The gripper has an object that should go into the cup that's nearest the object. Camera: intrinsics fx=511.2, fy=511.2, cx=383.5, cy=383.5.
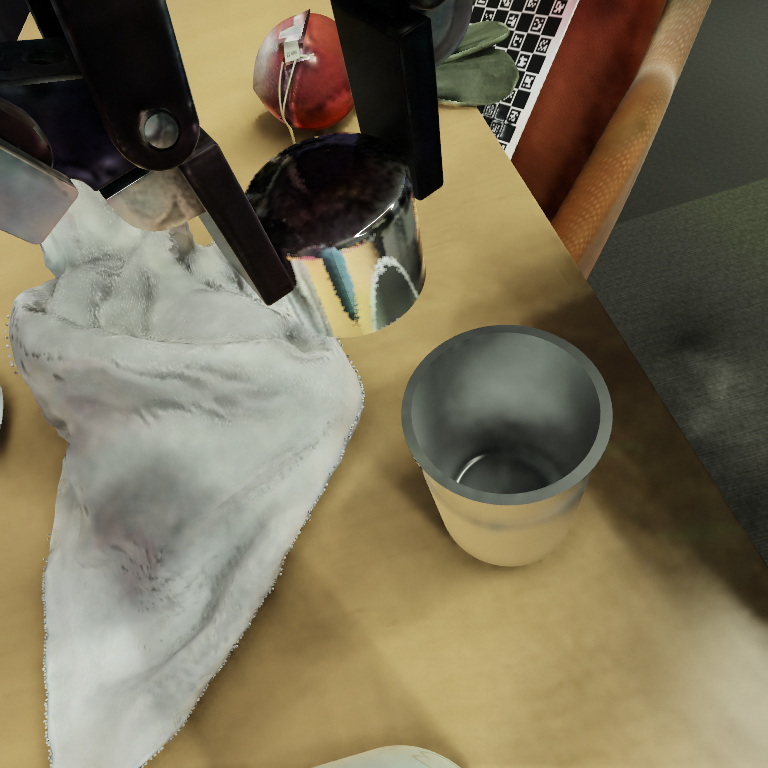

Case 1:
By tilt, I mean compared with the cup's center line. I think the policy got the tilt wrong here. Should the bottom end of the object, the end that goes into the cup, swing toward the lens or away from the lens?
toward
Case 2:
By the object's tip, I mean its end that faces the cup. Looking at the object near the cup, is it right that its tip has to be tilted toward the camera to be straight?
Yes
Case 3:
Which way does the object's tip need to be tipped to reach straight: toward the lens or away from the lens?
Toward the lens, by 3°.
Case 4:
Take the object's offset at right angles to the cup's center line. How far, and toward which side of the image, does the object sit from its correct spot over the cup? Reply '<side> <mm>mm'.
left 31.6mm
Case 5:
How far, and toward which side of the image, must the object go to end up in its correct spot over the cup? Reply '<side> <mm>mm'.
right 31.6mm
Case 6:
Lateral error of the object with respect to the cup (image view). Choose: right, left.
Left
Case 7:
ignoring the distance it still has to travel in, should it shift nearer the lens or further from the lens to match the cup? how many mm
nearer the lens, 26.5 mm
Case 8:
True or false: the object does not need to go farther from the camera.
True
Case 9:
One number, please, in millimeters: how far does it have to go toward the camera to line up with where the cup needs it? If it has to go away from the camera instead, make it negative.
+26.5 mm
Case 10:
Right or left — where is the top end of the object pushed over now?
It is pushed over to the right.
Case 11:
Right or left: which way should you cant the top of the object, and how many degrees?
Left, 2 degrees
